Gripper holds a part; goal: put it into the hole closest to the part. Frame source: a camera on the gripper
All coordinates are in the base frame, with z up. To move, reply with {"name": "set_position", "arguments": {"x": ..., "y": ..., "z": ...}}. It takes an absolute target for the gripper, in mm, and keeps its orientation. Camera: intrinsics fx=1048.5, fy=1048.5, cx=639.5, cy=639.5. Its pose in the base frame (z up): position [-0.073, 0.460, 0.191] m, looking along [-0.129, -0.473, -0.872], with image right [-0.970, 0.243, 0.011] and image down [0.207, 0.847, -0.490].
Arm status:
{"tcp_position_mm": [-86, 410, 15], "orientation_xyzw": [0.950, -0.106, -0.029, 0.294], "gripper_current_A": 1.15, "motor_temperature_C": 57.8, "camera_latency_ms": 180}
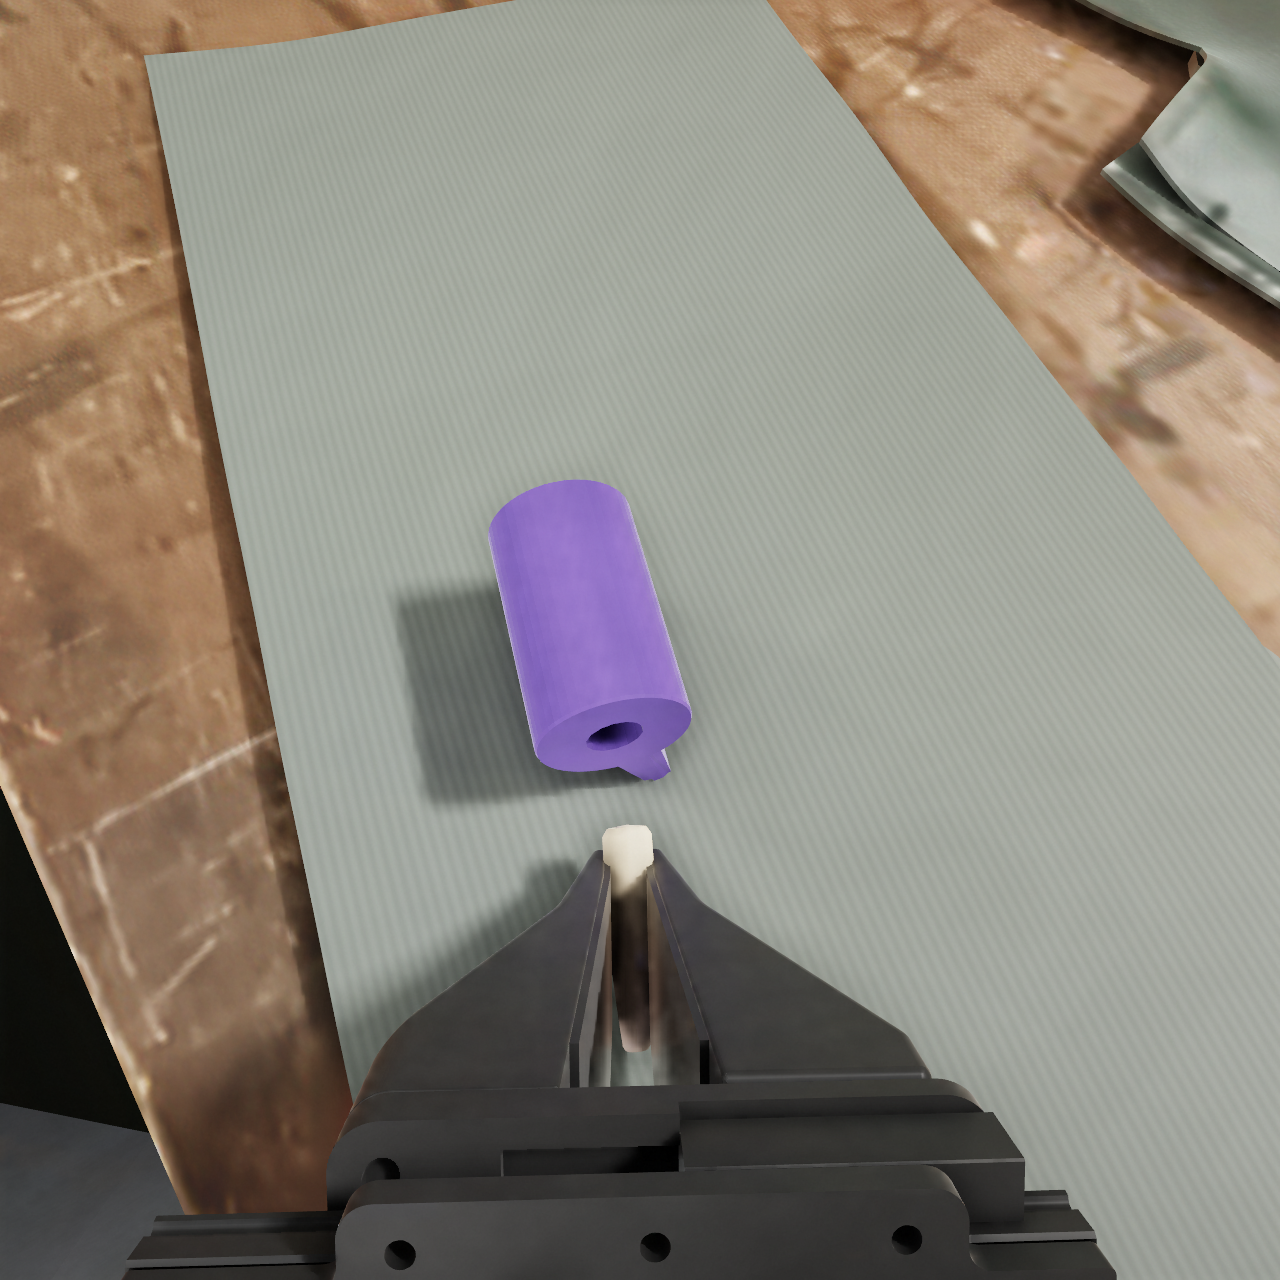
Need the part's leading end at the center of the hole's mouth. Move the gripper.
{"name": "set_position", "arguments": {"x": -87, "y": 397, "z": 21}}
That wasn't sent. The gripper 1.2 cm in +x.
{"name": "set_position", "arguments": {"x": -74, "y": 410, "z": 15}}
